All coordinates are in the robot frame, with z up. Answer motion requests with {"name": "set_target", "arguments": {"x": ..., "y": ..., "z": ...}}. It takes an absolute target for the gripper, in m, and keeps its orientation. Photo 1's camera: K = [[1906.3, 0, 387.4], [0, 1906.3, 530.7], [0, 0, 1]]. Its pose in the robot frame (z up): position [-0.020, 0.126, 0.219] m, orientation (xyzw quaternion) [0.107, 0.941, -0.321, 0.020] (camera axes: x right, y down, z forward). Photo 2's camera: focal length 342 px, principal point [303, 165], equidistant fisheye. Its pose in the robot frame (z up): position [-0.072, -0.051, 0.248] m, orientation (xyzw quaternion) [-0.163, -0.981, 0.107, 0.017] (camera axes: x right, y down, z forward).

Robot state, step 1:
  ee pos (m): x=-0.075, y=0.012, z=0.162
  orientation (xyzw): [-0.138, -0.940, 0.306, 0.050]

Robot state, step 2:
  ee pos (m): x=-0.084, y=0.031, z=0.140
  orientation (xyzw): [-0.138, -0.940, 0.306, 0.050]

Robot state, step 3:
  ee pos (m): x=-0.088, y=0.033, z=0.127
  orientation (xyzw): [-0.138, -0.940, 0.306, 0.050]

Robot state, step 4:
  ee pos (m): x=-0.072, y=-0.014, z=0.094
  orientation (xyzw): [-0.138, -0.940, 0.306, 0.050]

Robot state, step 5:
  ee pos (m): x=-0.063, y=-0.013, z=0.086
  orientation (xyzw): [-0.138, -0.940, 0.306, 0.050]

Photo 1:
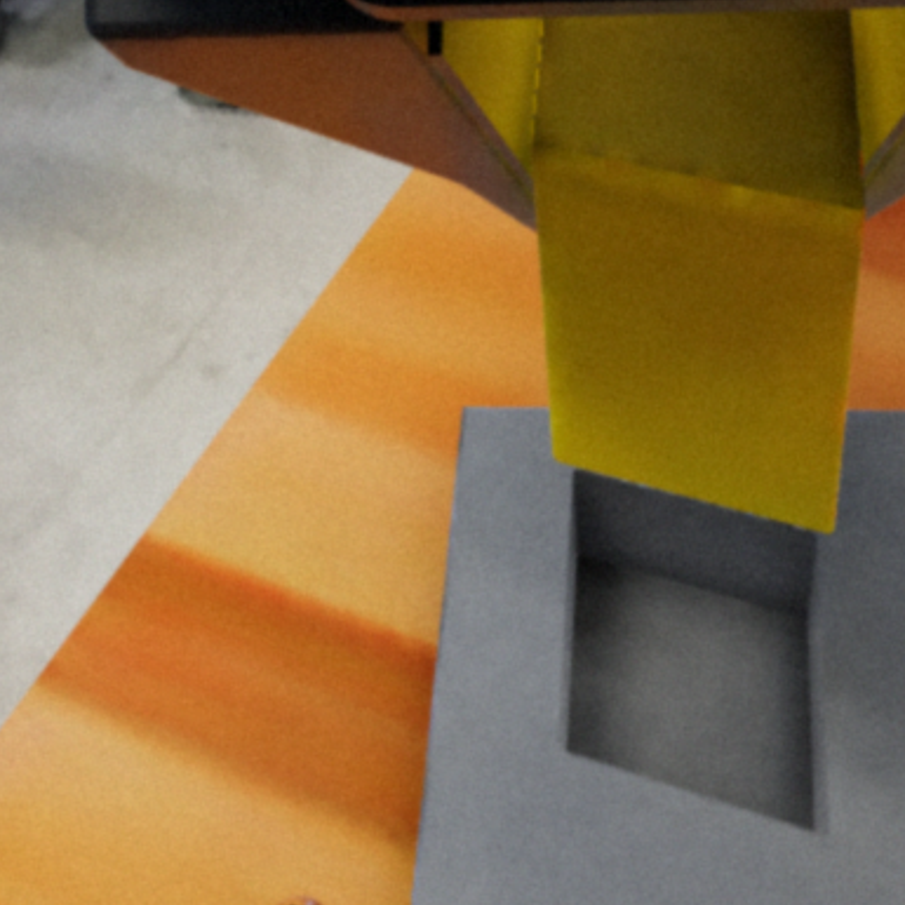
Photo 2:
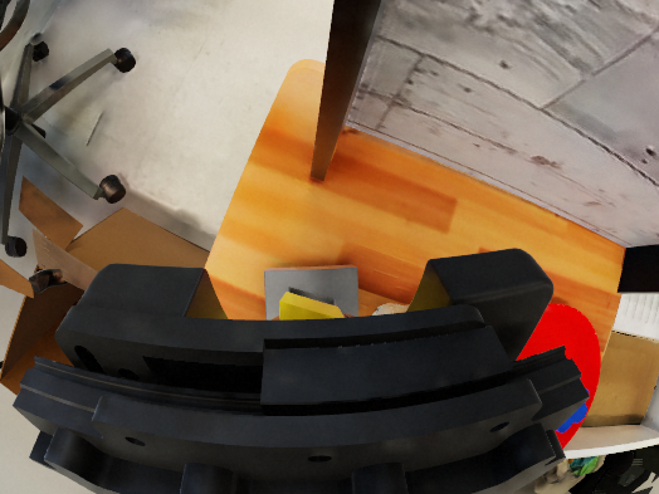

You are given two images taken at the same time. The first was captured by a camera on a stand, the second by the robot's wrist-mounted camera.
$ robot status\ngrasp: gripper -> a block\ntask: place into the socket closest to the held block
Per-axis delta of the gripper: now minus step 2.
x=0.021, y=-0.044, z=-0.054
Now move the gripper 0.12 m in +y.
{"name": "set_target", "arguments": {"x": -0.063, "y": 0.107, "z": 0.086}}
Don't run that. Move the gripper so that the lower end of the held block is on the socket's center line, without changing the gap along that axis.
{"name": "set_target", "arguments": {"x": -0.062, "y": -0.008, "z": 0.086}}
